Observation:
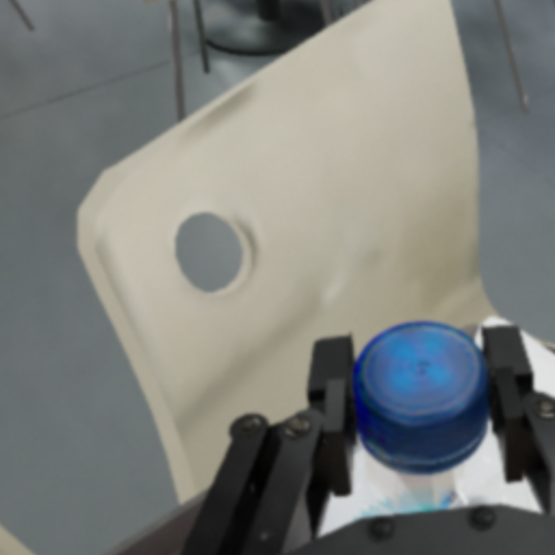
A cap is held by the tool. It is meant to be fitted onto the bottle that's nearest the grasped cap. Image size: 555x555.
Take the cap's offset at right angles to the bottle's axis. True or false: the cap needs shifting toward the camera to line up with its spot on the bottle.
False
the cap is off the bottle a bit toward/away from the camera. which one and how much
toward, 1.8 mm
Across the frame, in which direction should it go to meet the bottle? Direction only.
left
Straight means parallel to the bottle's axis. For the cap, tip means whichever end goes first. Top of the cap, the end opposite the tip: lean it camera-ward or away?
Camera-ward
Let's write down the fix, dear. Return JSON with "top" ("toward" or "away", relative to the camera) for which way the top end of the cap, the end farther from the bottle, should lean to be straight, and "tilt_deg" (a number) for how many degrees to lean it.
{"top": "toward", "tilt_deg": 7}
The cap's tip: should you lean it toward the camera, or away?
away
